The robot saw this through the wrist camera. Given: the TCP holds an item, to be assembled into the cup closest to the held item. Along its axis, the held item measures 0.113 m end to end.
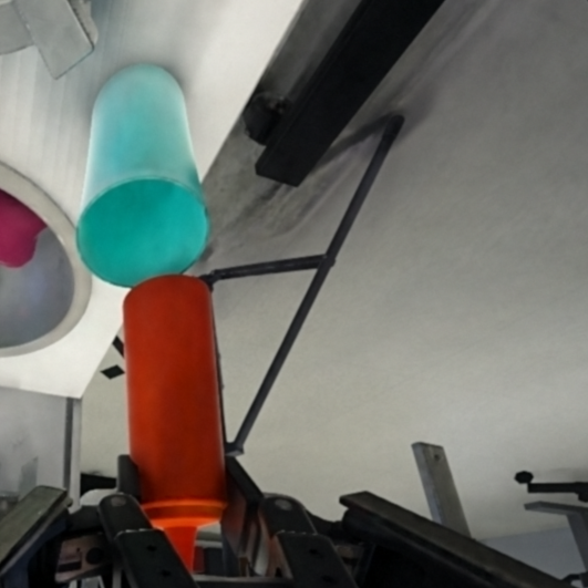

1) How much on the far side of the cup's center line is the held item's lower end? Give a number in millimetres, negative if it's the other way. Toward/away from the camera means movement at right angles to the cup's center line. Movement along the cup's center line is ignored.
+25.6
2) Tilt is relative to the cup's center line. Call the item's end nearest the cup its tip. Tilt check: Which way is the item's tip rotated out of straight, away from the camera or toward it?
The tip is rotated 7° toward the camera.
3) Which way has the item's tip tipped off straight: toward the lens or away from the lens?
Toward the lens, by 7°.
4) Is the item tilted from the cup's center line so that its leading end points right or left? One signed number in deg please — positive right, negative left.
-1
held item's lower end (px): [165, 300]
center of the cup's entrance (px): [141, 240]
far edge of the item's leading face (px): [165, 324]
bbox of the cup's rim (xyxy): [78, 180, 206, 286]
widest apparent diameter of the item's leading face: 89 px
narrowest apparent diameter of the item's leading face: 51 px
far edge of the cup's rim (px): [144, 286]
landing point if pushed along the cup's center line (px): [164, 288]
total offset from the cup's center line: 26.9 mm
